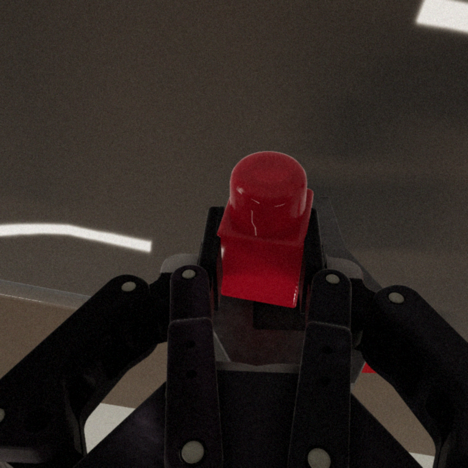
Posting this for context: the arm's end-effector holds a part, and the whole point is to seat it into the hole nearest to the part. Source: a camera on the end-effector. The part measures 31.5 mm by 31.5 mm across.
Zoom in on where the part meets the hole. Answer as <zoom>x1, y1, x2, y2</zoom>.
<zoom>120, 150, 390, 420</zoom>
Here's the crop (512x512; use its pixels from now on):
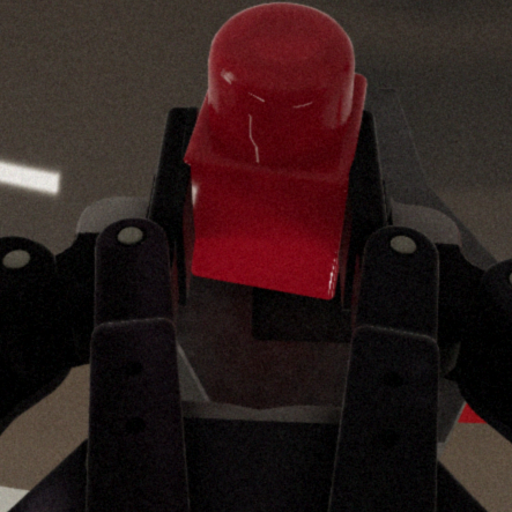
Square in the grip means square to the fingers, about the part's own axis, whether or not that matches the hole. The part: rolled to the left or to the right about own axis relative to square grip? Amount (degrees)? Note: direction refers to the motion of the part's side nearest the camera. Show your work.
Across its leading end, its midline runs from x=206, y=219 to x=342, y=243
Square in the fingers, that would run from x=205, y=229 to x=343, y=233
So it's rolled about 10° to the left
So: Left, 10°
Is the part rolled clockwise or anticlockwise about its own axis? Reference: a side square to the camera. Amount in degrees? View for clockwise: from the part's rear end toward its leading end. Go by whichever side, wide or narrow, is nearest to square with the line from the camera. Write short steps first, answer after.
Across its leading end, its midline runs from x=206, y=219 to x=342, y=243
Square to the camera, that would run from x=205, y=227 to x=343, y=234
So it's rolled about 8° clockwise
So: Clockwise, 8°
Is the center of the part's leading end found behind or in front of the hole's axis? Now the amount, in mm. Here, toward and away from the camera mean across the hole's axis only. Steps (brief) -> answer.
Leading end at x=273, y=231, hole at x=326, y=277
Gap along the axis ≈ 14.7 mm
Pushed straight in, it lands at x=271, y=268
Its miss has a component of 3.4 px away from the viewer
Scale that way ≈ 3.46 px/mm
Offset = 3.4 / 3.46 = 1.0 mm
So: Behind, 1.0 mm
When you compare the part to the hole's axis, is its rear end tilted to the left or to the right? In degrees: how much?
0°
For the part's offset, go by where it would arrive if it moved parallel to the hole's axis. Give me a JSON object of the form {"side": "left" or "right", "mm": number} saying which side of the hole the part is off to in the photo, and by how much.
{"side": "left", "mm": 13.1}
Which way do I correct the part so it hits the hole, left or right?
right
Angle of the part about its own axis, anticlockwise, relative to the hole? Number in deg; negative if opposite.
-10
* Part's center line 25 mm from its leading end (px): x=277, y=157
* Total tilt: 0°
